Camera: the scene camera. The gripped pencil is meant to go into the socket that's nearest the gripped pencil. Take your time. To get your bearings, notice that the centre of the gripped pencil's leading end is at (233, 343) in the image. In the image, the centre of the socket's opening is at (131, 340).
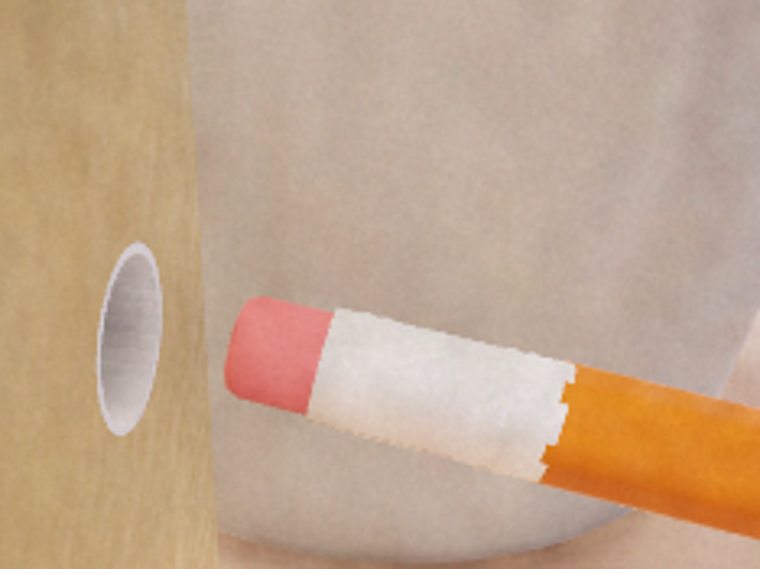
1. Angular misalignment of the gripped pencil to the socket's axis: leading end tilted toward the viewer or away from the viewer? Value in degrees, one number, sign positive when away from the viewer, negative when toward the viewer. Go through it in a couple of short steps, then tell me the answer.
If it were straight, the gripped pencil would be seen about 75° from end-on
It's seen about 83° from end-on
Its back end leans 83 - 75 = 8° away from the viewer, so its leading end points toward the viewer
Answer: -8
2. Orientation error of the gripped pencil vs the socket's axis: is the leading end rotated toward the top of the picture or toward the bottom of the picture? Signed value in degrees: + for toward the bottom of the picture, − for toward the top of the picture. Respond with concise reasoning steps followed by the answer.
Leading end at (233, 343)
20 mm back along its center line: (563, 425)
If it were straight, that would be at (577, 380)
The difference has a component of 46.9 px toward the bottom of the picture
At about 17.95 px/mm, that's 46.9 / 17.95 = 2.6 mm
Its back end leans asin(2.6 / 20) = 7° that way, so its leading end points toward the top of the picture
Answer: -7
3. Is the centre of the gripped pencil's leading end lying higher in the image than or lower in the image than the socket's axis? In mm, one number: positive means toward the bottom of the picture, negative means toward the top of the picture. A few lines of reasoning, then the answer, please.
Leading end at (233, 343), socket at (131, 340)
Gap along the axis ≈ 6.5 mm
Pushed straight in, it lands at (132, 332)
Its miss has a component of 8.8 px toward the top of the picture
Scale that way ≈ 16.53 px/mm
Offset = 8.8 / 16.53 = 0.5 mm
Answer: -0.5
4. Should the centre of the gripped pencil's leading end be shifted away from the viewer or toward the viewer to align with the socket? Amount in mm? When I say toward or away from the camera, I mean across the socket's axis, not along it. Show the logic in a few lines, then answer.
Leading end at (233, 343), socket at (131, 340)
Gap along the axis ≈ 6.5 mm
Pushed straight in, it lands at (132, 332)
Its miss has a component of 0.6 px away from the viewer
Scale that way ≈ 5.28 px/mm
Offset = 0.6 / 5.28 = 0.1 mm
Answer: toward, 0.1 mm
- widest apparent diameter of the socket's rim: 173 px
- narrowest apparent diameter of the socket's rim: 56 px
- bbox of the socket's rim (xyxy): [100, 253, 158, 425]
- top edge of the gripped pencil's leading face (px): (246, 291)
